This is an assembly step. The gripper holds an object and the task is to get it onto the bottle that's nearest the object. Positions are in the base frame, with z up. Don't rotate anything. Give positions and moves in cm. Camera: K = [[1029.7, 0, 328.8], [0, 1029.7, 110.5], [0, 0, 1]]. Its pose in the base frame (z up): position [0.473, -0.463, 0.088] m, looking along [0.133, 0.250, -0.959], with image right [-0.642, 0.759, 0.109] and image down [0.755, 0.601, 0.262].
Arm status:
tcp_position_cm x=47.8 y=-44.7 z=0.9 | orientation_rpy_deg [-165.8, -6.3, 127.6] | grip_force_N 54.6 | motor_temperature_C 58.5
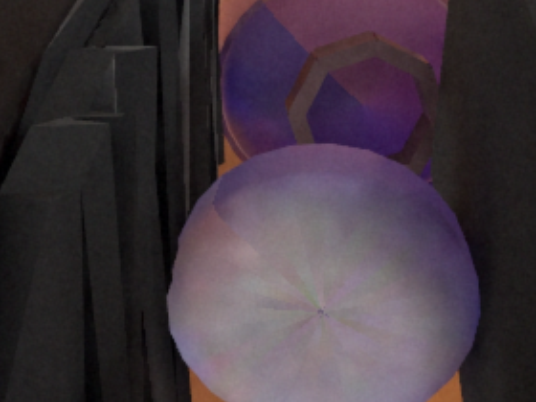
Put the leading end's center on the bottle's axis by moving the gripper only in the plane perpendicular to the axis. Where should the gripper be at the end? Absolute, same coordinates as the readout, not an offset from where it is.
x=47.2 y=-44.4 z=0.9

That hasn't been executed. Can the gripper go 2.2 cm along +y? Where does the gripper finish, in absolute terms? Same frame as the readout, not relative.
x=47.8 y=-42.5 z=0.9
